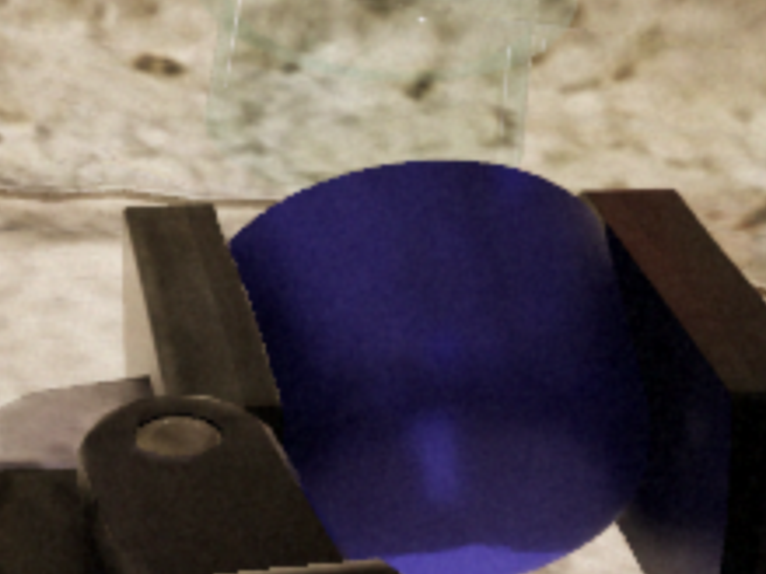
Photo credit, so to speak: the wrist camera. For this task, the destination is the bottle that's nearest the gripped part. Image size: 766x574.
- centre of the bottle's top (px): (361, 138)
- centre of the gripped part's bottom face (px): (403, 286)
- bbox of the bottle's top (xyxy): [203, 62, 525, 206]
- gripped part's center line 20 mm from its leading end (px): (446, 509)
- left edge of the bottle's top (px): (202, 121)
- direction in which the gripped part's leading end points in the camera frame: [-0.02, -0.76, 0.64]
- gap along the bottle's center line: 12.7 mm
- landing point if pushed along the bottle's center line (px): (419, 140)

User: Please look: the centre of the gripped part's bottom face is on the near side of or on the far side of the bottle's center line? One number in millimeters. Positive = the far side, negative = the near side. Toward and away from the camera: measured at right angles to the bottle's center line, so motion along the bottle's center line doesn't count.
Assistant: -0.8

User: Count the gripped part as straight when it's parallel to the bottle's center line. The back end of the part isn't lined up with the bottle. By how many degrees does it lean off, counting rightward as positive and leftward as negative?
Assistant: +13.5°

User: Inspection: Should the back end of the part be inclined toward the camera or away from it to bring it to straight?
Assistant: The back end should be inclined 14.9° away from the camera.

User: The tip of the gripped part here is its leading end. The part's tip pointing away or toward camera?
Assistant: away
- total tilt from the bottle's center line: 20.0°
